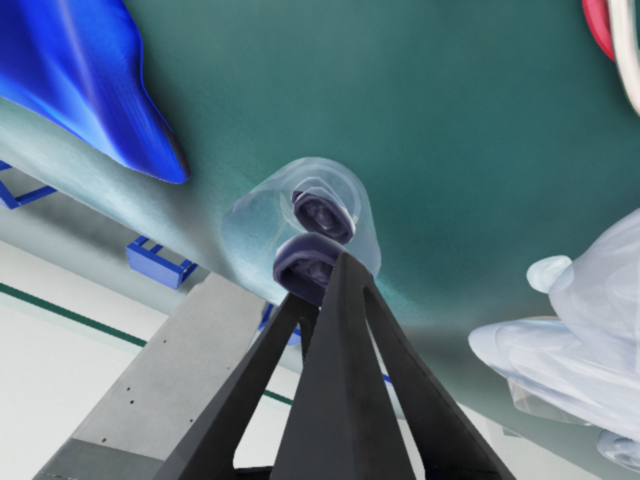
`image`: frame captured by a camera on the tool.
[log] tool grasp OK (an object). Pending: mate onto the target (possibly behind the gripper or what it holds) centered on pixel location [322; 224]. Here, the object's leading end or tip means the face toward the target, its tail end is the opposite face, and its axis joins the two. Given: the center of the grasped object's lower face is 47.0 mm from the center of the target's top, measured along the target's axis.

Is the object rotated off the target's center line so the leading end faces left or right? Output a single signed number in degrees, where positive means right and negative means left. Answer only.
-12
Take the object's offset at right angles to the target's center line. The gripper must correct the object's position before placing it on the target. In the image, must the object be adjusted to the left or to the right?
To the left
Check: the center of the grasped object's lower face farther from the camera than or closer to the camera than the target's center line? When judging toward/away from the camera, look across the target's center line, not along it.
closer
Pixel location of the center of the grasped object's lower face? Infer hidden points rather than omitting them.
[326, 265]
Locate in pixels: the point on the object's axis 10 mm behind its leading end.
[326, 282]
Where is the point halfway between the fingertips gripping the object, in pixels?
[326, 276]
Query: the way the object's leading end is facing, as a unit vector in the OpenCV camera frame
[0.03, -0.69, 0.72]
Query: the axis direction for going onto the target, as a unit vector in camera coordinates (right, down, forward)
[0.24, -0.67, 0.70]
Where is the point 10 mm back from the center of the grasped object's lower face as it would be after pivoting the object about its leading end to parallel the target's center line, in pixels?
[321, 282]
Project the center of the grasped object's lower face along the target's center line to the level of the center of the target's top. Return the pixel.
[341, 211]
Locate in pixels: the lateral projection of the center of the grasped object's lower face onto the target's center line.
[303, 276]
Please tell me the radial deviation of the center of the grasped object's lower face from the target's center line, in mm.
18.8 mm
